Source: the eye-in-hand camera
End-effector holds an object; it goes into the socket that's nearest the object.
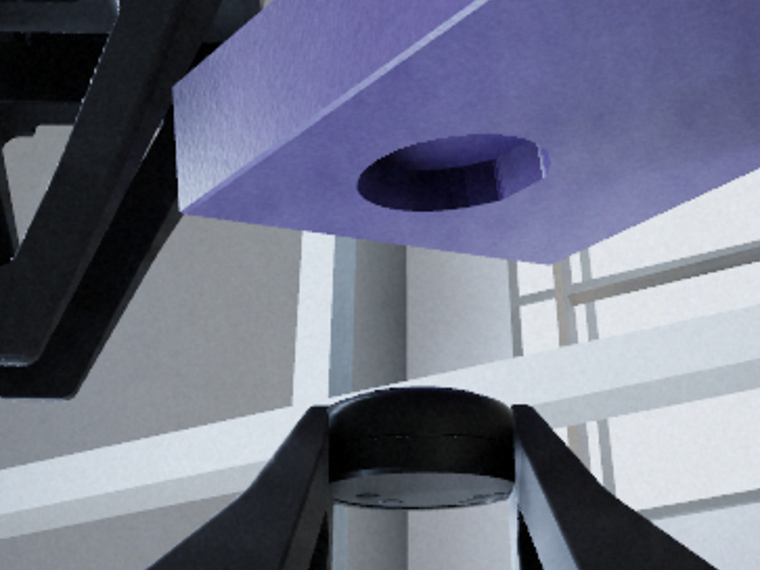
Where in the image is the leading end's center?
(416, 402)
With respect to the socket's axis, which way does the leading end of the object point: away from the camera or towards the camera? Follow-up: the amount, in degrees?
away, 2 degrees
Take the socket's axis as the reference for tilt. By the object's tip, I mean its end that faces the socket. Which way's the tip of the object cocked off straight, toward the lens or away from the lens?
Away
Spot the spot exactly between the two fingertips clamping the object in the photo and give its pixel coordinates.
(420, 439)
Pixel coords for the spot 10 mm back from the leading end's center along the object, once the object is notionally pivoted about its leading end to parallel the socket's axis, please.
(425, 473)
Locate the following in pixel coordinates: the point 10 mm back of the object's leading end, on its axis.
(418, 473)
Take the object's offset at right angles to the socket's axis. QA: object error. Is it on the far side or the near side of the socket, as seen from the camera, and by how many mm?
Near side, 7.4 mm
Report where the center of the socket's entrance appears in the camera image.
(455, 175)
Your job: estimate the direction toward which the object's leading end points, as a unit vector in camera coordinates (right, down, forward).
[-0.01, -0.91, 0.42]
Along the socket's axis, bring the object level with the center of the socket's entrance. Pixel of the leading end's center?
(386, 167)
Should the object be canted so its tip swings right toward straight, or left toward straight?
Left
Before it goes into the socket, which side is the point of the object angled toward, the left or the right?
It's angled toward the right.
